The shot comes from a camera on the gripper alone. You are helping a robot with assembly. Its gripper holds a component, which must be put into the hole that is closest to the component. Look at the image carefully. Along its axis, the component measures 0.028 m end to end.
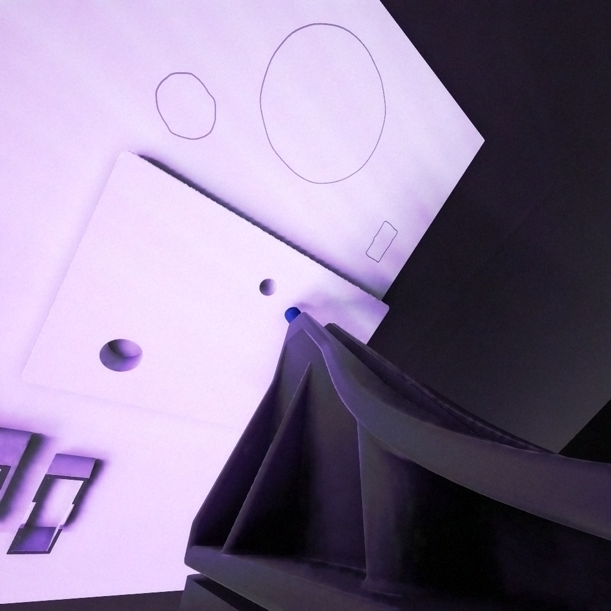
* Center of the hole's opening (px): (268, 287)
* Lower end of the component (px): (291, 313)
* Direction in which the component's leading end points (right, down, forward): [-0.35, -0.37, 0.86]
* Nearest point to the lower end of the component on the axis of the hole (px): (273, 293)
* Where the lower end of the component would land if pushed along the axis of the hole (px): (286, 306)

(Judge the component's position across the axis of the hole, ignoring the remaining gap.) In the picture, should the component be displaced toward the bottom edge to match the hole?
No

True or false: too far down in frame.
True

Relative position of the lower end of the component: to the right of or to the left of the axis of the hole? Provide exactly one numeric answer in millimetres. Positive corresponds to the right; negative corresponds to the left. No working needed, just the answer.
9.0

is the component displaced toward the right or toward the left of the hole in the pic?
toward the right

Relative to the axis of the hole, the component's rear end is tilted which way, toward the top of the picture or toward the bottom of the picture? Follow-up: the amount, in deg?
Down, 1 degree
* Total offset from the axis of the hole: 14.7 mm
